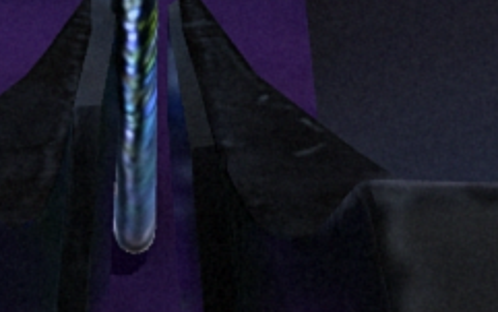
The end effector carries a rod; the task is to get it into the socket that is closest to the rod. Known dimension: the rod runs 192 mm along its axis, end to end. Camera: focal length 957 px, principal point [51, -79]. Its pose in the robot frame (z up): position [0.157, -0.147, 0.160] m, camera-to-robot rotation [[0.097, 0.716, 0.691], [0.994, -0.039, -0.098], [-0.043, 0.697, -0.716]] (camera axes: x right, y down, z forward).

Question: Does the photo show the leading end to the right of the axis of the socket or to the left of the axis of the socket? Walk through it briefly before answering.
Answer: Leading end at [134, 230], socket at [120, 245]
Gap along the axis ≈ 2.7 mm
Pushed straight in, it lands at [134, 237]
Its miss has a component of 14.1 px right
Scale that way ≈ 5.25 px/mm
Offset = 14.1 / 5.25 = 2.7 mm
So: Right
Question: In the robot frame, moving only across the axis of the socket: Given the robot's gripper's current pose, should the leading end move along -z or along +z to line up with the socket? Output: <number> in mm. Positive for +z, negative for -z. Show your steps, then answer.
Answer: Move right ≈ -2.7 mm, along [0.04, 1.00, 0.02]
Move to the far side ≈ -1.6 mm, along [0.00, 0.02, -1.00]
z: -2.7 × 0.02 + -1.6 × -1.0 = 1.5 mm
So: 1.5
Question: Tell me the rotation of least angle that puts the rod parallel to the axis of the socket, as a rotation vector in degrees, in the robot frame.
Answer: [0, 0, 1]
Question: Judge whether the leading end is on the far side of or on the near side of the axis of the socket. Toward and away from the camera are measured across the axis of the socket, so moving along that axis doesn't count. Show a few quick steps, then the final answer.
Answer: Leading end at [134, 230], socket at [120, 245]
Gap along the axis ≈ 2.7 mm
Pushed straight in, it lands at [134, 237]
Its miss has a component of 7.7 px to the far side
Scale that way ≈ 4.89 px/mm
Offset = 7.7 / 4.89 = 1.6 mm
So: Far side
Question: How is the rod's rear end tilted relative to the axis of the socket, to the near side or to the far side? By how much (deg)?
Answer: 0 degrees
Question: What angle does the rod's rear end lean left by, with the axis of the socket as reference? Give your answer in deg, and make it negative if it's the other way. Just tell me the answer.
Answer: -1
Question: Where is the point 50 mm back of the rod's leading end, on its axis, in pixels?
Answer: [141, 72]
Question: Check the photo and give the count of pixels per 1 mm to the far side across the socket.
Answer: 4.9
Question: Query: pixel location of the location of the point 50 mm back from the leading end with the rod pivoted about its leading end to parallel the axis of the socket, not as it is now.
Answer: [137, 70]
